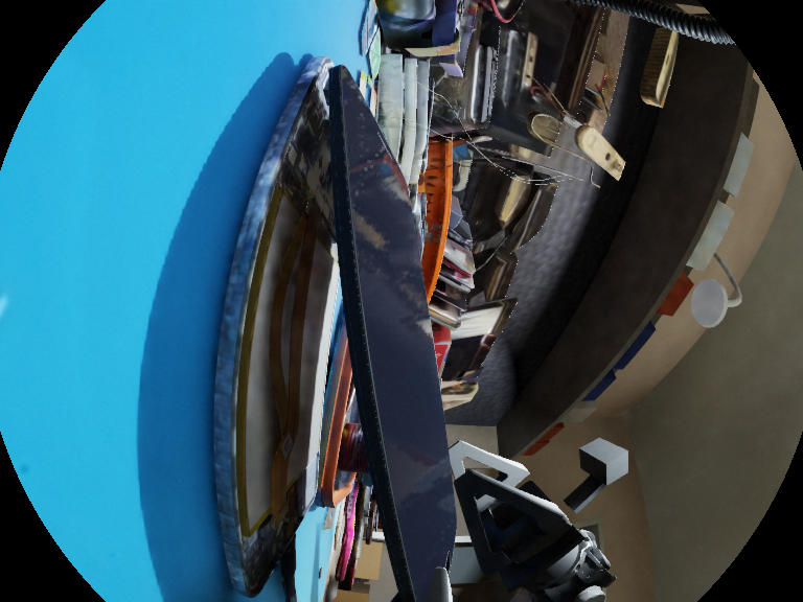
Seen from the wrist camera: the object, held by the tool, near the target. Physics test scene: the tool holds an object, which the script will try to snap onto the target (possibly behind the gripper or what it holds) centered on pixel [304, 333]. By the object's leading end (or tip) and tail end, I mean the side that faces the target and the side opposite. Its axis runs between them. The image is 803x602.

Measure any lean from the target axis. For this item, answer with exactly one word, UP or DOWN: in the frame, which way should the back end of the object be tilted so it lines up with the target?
DOWN
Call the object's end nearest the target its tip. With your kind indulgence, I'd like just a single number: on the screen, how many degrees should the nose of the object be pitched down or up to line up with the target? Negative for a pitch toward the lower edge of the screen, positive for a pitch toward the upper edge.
+14°
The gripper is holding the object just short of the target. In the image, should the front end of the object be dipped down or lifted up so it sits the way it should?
up
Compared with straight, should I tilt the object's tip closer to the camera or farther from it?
Closer to the camera.
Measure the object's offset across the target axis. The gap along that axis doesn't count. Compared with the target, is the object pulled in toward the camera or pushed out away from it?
Pulled in
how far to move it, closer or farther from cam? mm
farther, 5.2 mm
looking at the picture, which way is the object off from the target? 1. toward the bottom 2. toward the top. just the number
1
